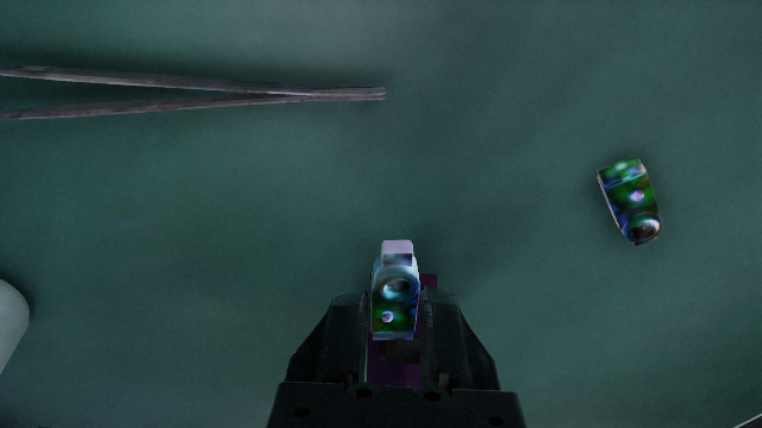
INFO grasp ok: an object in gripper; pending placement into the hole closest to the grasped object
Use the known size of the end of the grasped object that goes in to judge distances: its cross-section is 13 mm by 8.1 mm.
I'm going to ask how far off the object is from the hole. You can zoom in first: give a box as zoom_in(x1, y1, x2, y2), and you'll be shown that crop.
zoom_in(280, 190, 490, 400)
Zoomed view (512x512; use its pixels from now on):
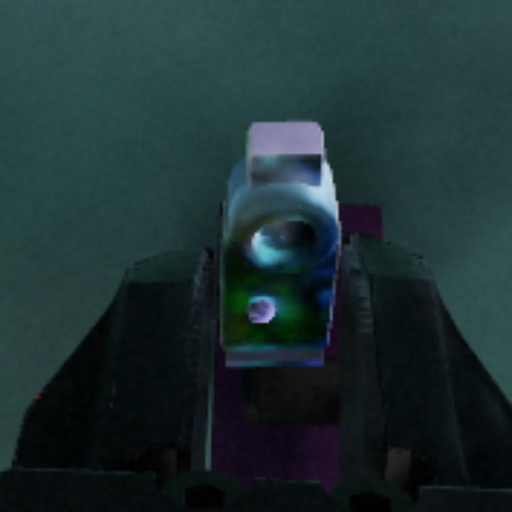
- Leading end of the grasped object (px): [272, 340]
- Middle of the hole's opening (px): [307, 389]
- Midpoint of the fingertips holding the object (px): [280, 260]
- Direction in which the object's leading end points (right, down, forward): [-0.04, 0.76, 0.65]
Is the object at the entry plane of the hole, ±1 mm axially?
No
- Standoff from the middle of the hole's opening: 9.5 mm
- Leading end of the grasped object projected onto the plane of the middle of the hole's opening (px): [270, 389]
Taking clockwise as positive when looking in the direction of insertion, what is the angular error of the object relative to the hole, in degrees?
-3°
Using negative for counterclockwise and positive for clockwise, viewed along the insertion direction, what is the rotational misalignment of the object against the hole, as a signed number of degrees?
-3°
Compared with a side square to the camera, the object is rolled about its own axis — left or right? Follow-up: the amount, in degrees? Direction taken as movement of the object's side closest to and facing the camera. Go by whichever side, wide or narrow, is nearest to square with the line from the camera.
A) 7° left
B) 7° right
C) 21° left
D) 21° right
B
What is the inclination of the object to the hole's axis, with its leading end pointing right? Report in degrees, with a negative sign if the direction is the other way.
-1
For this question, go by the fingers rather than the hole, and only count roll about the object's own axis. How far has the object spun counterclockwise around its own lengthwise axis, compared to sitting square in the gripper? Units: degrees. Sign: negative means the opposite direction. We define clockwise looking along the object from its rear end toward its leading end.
+5
